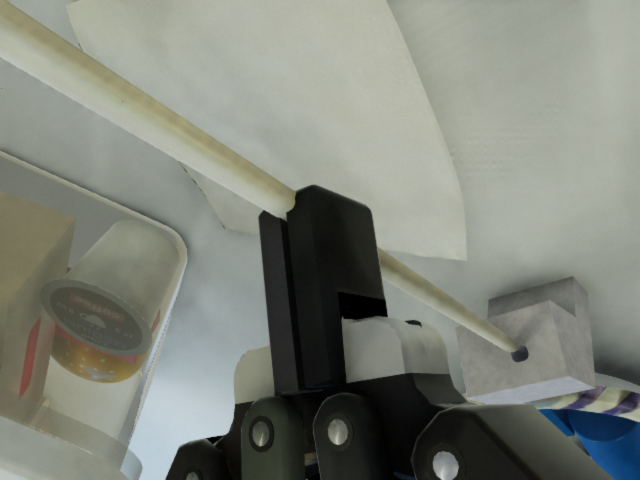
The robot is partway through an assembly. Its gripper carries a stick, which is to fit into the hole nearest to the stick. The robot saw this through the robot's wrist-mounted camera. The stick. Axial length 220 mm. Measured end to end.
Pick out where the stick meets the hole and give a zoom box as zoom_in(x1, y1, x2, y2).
zoom_in(460, 300, 560, 400)
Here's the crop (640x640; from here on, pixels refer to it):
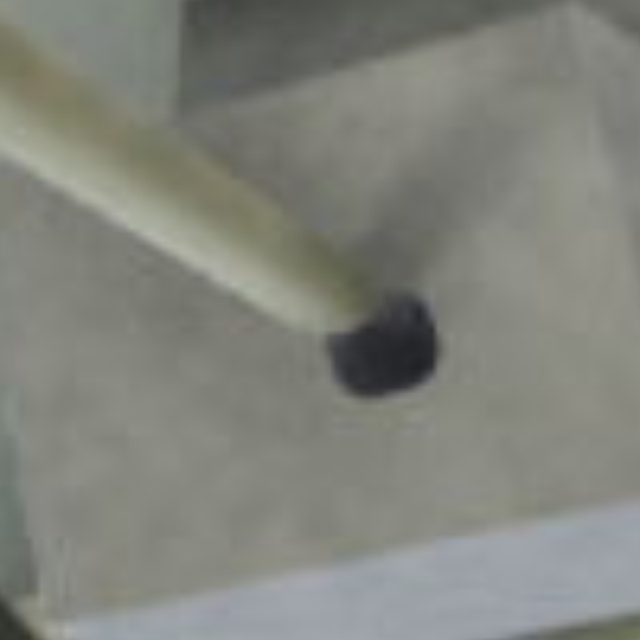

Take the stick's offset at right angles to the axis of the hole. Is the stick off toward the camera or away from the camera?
away from the camera

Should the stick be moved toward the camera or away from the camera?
toward the camera

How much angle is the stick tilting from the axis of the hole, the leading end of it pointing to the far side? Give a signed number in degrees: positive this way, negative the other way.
+1

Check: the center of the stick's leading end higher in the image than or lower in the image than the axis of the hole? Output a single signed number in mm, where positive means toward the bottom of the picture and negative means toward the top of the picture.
-1.0

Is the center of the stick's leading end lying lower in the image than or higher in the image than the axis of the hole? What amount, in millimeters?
1.0 mm higher
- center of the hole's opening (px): (382, 344)
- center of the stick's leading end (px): (344, 305)
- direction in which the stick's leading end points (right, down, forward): [0.62, 0.37, 0.70]
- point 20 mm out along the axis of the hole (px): (210, 266)
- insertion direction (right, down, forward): [0.65, 0.32, 0.68]
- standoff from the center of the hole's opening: 0.3 mm
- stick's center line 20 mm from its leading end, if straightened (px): (170, 225)
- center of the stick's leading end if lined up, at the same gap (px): (380, 343)
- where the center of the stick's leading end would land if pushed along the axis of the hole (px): (346, 306)
